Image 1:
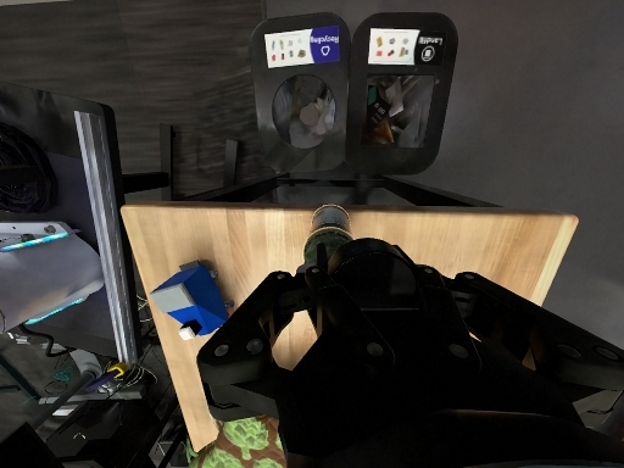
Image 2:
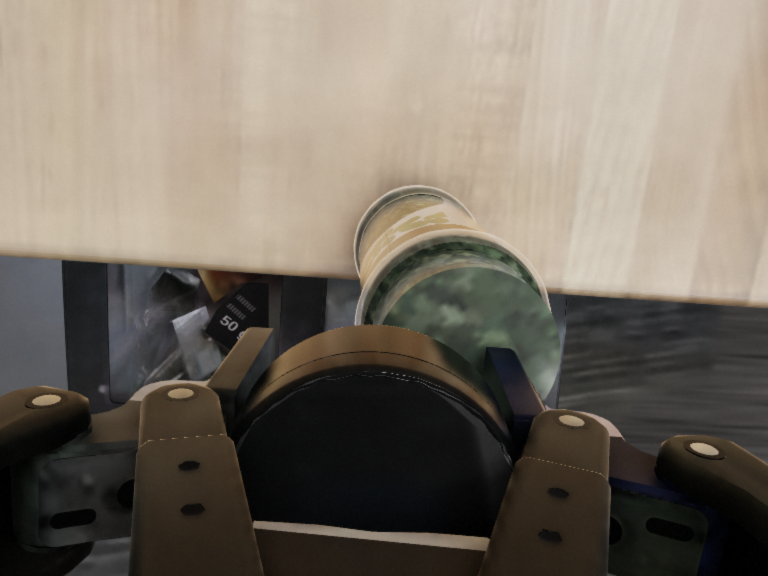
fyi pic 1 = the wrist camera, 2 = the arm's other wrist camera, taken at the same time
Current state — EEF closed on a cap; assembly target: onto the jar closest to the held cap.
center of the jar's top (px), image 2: [467, 357]
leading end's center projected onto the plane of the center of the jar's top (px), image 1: [359, 256]
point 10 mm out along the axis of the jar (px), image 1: [330, 273]
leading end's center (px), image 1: [364, 274]
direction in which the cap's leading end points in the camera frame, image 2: [0.01, -0.26, 0.96]
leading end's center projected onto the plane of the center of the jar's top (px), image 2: [368, 392]
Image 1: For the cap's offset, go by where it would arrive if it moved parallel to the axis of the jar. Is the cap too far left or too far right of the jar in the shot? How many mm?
Right, 22.7 mm
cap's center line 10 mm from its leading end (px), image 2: [370, 481]
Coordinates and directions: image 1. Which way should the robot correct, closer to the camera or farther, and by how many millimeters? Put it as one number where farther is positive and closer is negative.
+5.8 mm
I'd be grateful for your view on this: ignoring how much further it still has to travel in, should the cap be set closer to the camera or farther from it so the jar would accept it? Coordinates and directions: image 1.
farther
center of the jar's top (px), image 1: [330, 266]
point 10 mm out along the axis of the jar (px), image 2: [476, 375]
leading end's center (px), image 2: [371, 452]
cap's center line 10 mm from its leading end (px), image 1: [368, 283]
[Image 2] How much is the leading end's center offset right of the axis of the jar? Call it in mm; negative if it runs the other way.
-23.3
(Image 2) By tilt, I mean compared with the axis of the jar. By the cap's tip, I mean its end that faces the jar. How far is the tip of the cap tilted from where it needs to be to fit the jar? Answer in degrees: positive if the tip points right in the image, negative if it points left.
+3°
